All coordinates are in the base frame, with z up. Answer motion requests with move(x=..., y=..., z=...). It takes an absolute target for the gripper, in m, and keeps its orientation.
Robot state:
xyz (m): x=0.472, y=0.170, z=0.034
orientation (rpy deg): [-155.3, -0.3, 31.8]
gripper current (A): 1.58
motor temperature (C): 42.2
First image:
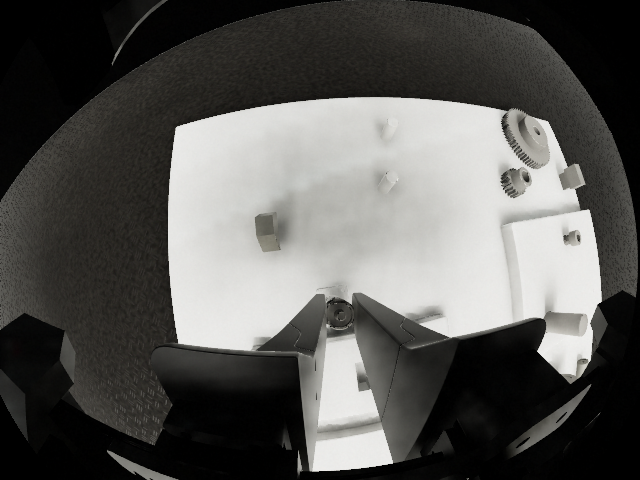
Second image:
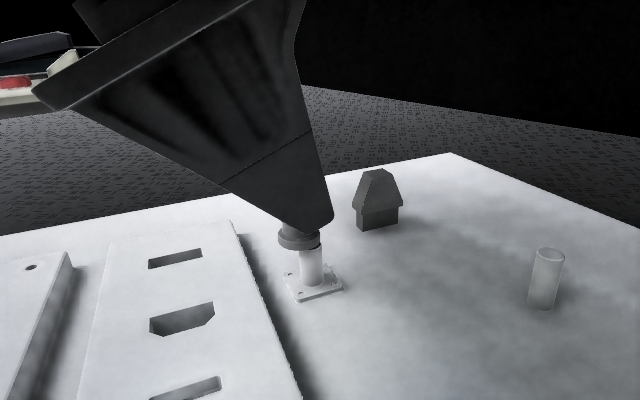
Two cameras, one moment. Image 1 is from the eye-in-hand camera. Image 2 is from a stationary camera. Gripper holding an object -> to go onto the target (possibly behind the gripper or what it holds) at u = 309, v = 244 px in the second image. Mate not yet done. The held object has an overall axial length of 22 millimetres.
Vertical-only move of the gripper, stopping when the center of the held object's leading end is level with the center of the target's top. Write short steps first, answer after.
Now at x=0.472, y=0.170, z=0.034
Move by x=0.000, y=0.000, z=-0.002
x: 0.472 + 0.000 = 0.472
y: 0.170 + 0.000 = 0.170
z: 0.034 - 0.002 = 0.032
Answer: move(x=0.472, y=0.170, z=0.032)
